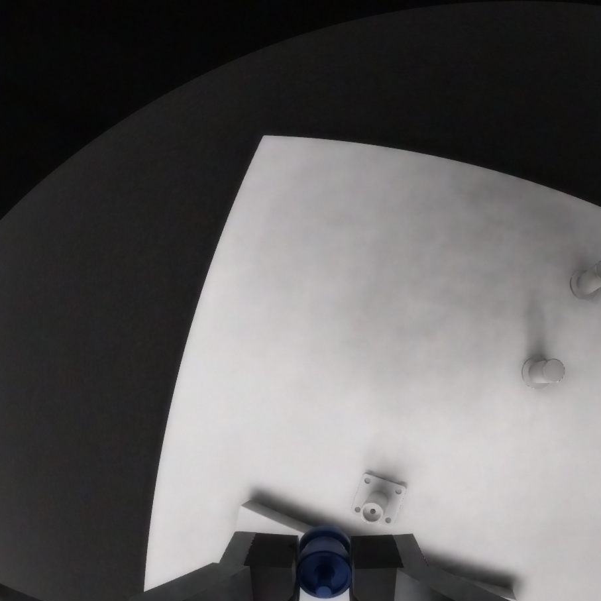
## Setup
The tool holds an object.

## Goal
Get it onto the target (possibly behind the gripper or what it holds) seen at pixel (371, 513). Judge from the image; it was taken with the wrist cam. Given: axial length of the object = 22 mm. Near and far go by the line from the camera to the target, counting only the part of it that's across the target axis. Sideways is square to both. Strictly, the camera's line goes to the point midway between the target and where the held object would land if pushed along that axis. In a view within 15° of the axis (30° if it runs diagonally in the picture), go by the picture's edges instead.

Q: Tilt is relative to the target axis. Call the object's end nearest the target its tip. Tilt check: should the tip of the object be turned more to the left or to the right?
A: right
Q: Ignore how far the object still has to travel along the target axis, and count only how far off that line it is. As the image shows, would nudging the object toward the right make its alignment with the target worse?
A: No
